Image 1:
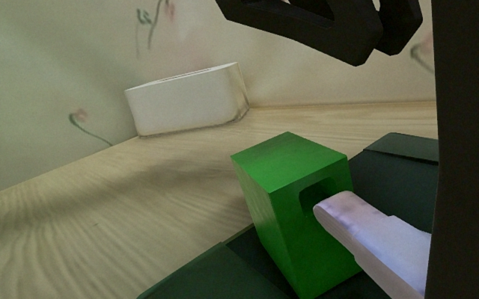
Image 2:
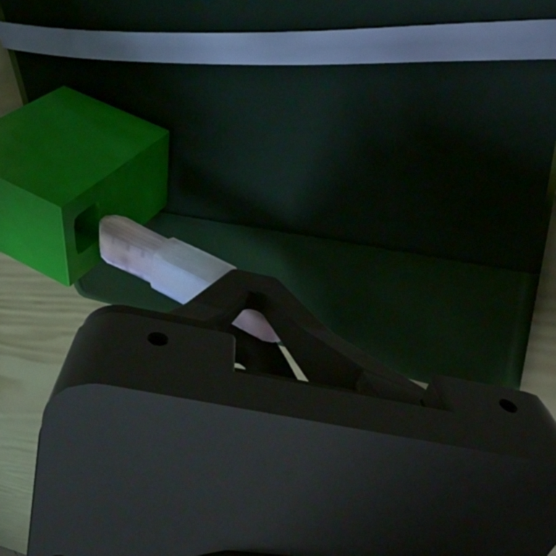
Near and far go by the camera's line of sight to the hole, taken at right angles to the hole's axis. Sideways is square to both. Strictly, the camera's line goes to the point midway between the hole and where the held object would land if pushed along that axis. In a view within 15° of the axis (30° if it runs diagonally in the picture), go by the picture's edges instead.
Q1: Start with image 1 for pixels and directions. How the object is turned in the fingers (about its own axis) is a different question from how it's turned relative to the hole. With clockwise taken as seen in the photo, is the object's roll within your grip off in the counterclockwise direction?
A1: Yes

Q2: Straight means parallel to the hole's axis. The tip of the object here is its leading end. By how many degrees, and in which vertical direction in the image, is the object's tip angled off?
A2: 2° up

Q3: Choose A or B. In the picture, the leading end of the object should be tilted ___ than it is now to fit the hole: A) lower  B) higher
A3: A
